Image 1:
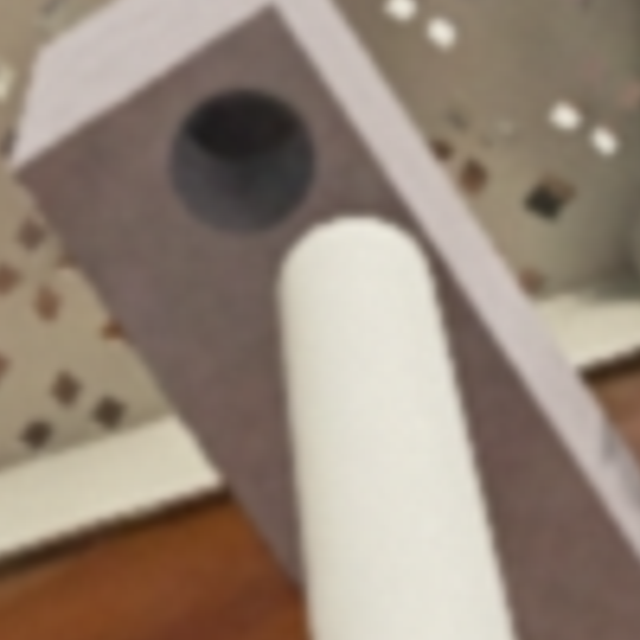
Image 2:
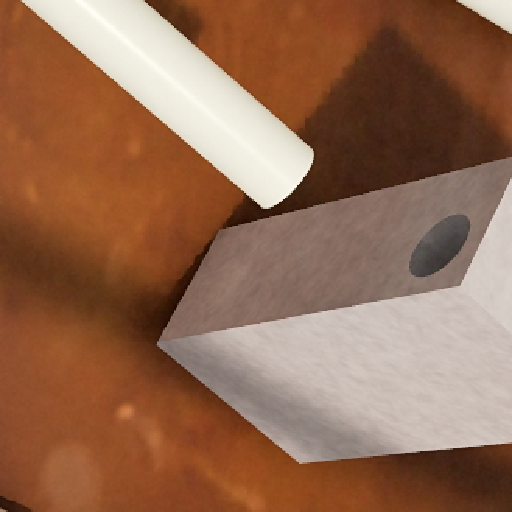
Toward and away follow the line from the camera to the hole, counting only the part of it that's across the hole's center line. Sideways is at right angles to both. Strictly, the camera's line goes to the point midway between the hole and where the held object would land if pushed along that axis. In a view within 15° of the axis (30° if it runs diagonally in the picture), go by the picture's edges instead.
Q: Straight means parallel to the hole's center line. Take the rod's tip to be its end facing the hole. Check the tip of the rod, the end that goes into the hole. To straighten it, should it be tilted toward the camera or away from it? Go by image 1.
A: Away from it
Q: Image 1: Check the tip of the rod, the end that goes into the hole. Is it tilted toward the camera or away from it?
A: Toward the camera
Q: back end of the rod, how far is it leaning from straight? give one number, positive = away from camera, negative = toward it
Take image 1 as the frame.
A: +5°
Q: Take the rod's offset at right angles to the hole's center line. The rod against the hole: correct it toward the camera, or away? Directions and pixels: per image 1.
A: toward the camera
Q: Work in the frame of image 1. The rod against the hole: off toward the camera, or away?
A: away
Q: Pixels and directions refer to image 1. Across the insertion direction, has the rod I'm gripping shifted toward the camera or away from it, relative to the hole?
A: It has shifted away from the camera.
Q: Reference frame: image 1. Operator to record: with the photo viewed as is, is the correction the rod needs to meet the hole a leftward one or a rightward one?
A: Leftward
